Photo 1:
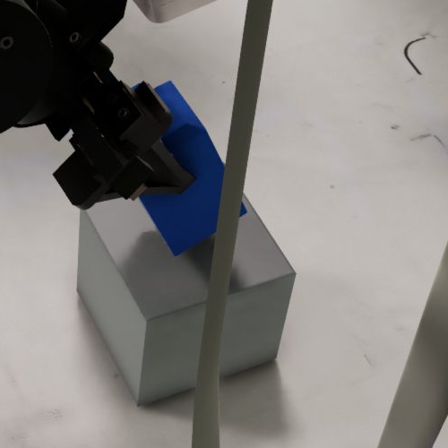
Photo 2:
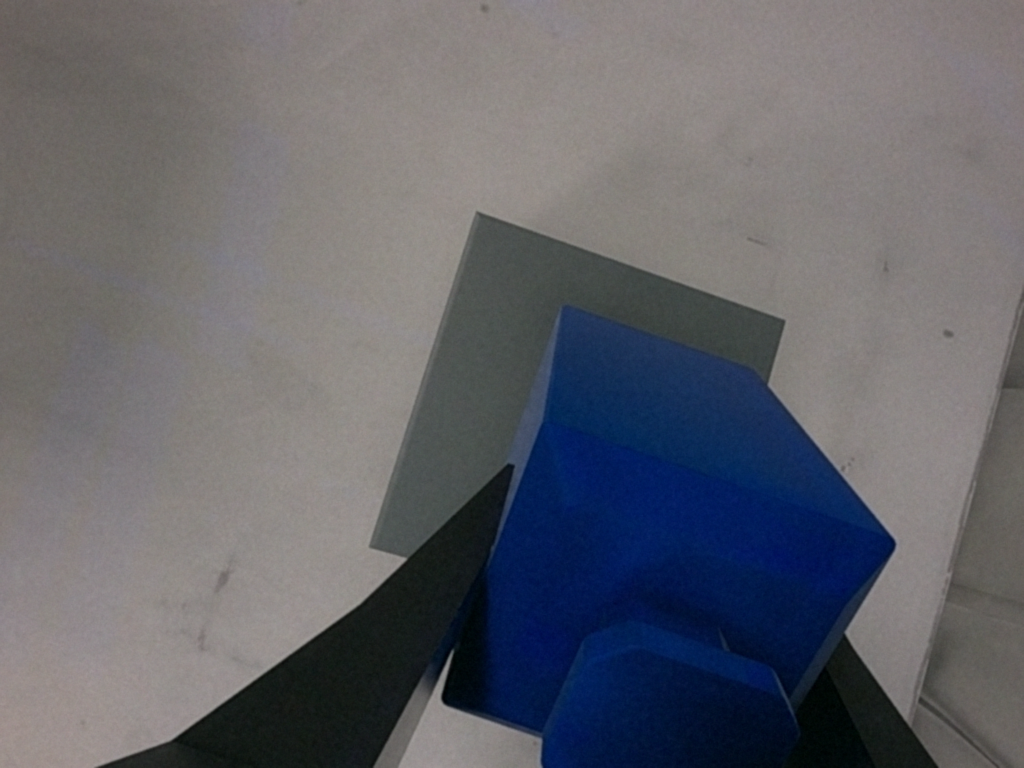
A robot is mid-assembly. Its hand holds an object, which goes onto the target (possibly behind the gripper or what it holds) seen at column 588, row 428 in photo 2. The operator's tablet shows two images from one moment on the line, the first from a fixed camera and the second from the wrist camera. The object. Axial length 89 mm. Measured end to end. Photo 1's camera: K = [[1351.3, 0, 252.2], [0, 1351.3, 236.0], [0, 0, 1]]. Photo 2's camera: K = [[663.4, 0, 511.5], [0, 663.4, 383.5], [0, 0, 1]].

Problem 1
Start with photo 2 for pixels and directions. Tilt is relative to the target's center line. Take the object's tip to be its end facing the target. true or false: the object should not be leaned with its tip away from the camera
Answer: true
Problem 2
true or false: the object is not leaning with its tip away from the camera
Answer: false
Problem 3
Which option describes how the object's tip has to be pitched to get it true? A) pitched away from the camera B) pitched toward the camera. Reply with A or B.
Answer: B
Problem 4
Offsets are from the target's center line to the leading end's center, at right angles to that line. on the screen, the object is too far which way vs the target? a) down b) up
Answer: b
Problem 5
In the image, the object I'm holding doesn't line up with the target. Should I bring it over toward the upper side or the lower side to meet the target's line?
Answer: lower
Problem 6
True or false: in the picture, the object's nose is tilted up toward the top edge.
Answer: True
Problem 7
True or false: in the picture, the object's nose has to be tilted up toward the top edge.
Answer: False
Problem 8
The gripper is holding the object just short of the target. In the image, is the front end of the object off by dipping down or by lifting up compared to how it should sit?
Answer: up
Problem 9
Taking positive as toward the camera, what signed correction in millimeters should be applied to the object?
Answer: +1.4 mm
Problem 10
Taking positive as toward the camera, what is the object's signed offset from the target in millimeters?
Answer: -1.4 mm
